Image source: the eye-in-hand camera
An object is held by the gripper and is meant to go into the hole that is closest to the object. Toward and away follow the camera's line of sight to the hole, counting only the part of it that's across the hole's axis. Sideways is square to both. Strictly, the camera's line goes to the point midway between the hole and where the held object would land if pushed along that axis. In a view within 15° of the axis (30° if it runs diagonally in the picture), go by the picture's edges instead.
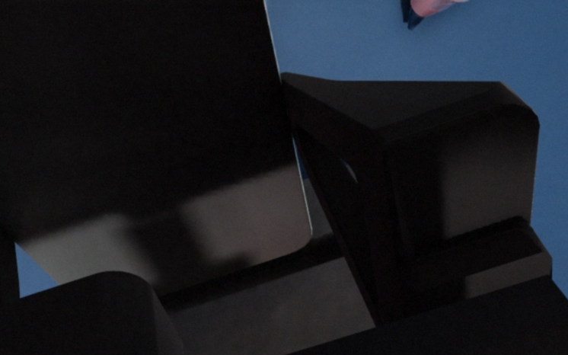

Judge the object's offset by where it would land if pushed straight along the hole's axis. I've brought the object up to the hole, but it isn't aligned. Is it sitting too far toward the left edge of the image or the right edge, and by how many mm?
The left edge, 9.0 mm
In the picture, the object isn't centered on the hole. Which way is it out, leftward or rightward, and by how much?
Leftward, 9.0 mm
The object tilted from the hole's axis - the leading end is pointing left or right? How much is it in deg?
0°
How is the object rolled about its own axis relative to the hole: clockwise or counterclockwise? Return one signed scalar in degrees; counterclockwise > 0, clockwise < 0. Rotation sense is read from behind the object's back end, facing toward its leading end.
-1
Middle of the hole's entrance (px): (232, 278)
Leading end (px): (199, 272)
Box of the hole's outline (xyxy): [123, 229, 348, 328]
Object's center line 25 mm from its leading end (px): (178, 235)
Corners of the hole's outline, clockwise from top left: (123, 301), (337, 229), (348, 254), (127, 328)
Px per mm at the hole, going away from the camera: 2.5
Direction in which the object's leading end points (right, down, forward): [0.25, 0.49, 0.83]
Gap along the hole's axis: 10.5 mm
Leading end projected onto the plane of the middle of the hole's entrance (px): (207, 286)
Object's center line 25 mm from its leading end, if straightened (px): (178, 234)
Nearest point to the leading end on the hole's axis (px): (225, 264)
